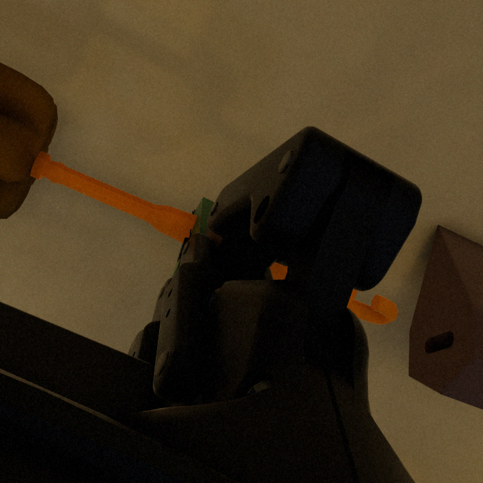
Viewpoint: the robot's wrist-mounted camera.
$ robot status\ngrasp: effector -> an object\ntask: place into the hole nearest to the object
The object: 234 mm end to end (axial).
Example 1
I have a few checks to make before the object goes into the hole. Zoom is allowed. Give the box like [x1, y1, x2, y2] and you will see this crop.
[313, 220, 483, 390]
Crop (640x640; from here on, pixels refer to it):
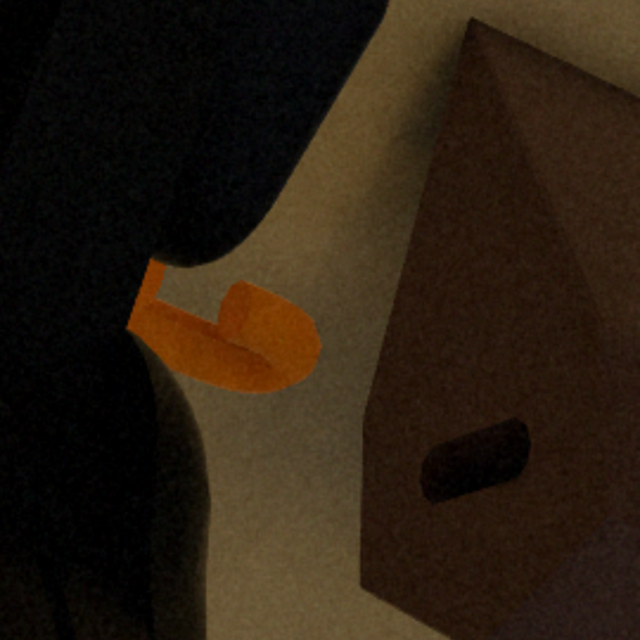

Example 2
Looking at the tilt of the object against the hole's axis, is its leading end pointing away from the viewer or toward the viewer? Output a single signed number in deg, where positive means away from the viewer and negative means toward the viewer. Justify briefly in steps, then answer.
If it were straight, the object would be seen about 56° from end-on
It's seen about 55° from end-on
Its tail end leans 56 - 55 = 1° toward the viewer, so its leading end points away from the viewer
So: 1

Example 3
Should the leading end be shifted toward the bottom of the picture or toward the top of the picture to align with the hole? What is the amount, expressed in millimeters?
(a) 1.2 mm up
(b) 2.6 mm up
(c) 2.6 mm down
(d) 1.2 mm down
c

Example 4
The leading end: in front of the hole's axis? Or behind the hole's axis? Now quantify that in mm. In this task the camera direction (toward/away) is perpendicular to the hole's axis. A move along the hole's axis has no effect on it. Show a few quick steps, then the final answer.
Leading end at [301, 368], hole at [473, 461]
Gap along the axis ≈ 27.1 mm
Pushed straight in, it lands at [490, 444]
Its miss has a component of 9.6 px toward the viewer
Scale that way ≈ 5.9 px/mm
Offset = 9.6 / 5.9 = 1.6 mm
So: in front, 1.6 mm
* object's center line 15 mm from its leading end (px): [193, 321]
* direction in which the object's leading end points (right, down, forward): [0.88, 0.39, 0.27]
